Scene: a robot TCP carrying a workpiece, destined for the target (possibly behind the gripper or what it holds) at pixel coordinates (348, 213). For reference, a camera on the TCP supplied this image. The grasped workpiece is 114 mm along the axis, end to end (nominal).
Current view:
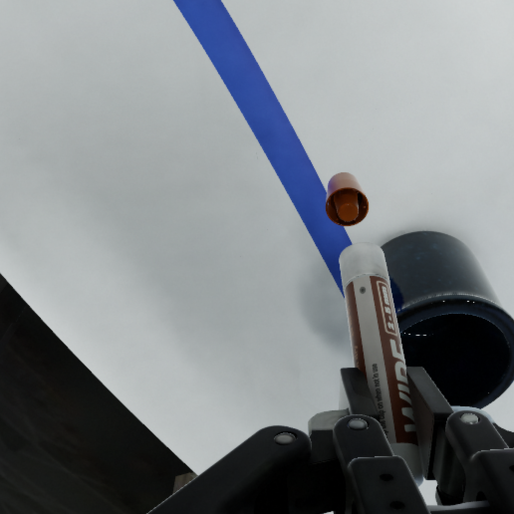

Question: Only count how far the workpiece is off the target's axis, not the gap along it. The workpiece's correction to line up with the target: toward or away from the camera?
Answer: Toward
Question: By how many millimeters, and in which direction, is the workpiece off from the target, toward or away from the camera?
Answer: 9.3 mm away from the camera
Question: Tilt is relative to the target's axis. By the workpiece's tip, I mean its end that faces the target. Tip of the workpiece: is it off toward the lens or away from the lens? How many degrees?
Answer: Toward the lens, 16°
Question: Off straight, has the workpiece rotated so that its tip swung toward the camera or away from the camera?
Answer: Toward the camera
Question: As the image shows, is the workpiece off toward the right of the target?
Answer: Yes
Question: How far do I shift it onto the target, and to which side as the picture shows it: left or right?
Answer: 2.1 mm to the left
